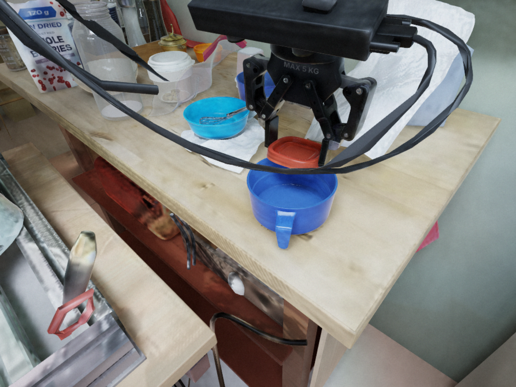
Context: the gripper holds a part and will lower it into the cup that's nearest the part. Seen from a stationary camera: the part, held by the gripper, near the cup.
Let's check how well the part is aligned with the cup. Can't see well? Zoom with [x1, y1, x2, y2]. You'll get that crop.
[200, 80, 350, 230]
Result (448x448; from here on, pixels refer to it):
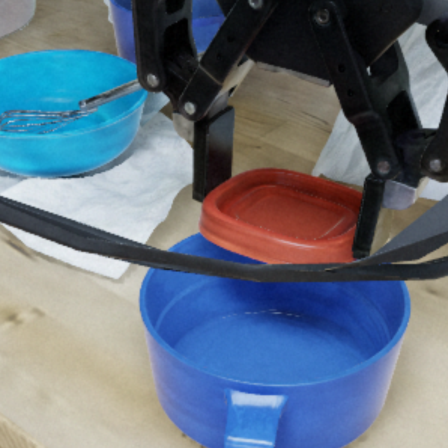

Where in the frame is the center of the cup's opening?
(273, 293)

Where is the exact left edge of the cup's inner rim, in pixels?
(145, 287)

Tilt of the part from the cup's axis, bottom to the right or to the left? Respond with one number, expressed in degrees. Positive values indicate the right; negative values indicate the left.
-5

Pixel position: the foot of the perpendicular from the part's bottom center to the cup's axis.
(274, 274)

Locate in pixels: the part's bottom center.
(290, 229)

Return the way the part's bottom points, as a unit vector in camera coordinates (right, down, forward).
[-0.07, 0.83, 0.56]

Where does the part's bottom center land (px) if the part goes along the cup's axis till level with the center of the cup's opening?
(289, 247)

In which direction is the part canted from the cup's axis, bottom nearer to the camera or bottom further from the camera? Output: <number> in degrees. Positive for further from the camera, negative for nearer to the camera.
-7

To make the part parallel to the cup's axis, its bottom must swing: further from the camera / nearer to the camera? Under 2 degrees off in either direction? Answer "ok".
further

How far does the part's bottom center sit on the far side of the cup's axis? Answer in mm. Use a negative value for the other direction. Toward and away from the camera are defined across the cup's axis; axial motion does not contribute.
32.1
